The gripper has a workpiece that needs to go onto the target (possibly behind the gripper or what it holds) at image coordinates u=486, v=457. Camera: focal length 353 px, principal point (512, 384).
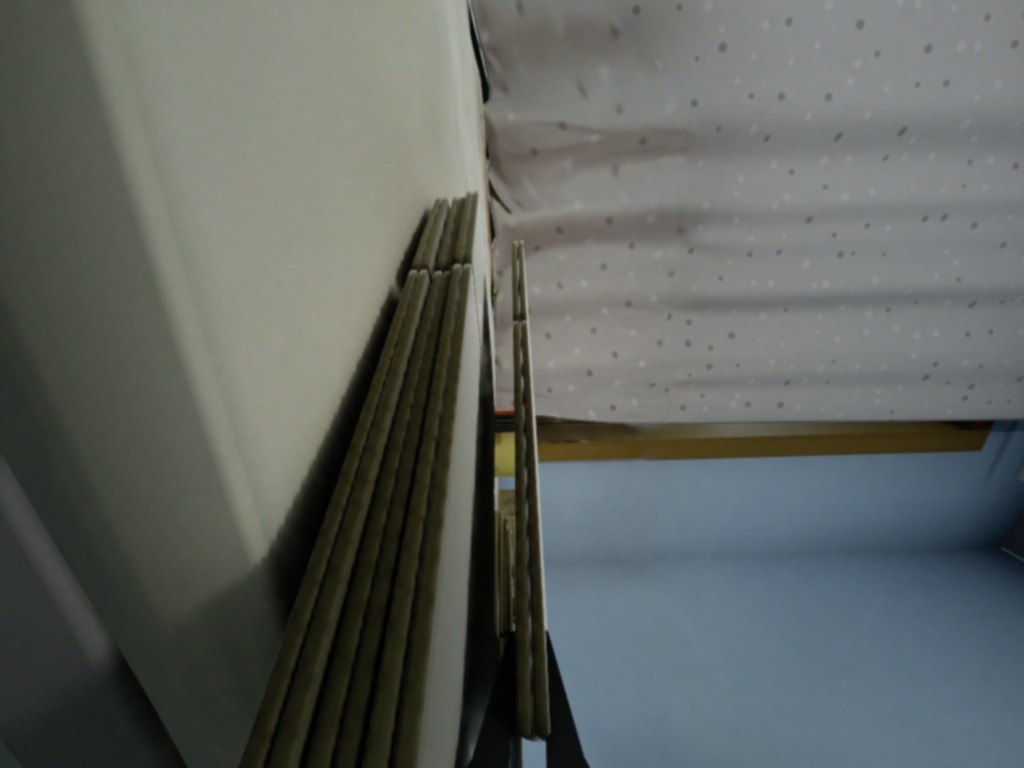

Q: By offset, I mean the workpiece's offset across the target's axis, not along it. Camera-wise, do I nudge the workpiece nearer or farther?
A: nearer
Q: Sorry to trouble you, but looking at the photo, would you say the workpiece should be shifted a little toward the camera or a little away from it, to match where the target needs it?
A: toward
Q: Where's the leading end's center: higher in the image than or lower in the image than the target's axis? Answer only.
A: Lower
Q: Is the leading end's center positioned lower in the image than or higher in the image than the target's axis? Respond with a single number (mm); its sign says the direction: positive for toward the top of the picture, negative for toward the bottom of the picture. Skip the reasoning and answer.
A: -9.2
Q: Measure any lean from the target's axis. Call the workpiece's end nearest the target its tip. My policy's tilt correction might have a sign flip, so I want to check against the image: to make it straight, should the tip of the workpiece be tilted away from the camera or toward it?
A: The tip should be tilted toward the camera.
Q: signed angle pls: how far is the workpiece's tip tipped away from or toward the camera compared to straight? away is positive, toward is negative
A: +5°
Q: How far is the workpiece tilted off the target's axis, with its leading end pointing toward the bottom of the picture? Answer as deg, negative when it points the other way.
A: 1
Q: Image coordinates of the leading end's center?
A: (525, 474)
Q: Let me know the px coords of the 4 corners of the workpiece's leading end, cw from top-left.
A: (512, 241), (528, 420), (541, 738), (512, 763)
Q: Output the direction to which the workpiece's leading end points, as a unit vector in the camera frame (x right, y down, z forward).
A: [-1.00, 0.06, 0.06]
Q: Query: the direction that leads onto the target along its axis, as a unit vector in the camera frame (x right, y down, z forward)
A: [-1.00, 0.03, -0.01]
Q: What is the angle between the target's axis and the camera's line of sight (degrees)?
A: 86
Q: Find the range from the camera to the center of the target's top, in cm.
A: 17.8 cm
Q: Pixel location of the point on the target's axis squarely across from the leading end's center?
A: (527, 456)
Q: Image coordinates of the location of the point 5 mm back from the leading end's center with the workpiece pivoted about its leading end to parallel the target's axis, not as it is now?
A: (534, 474)
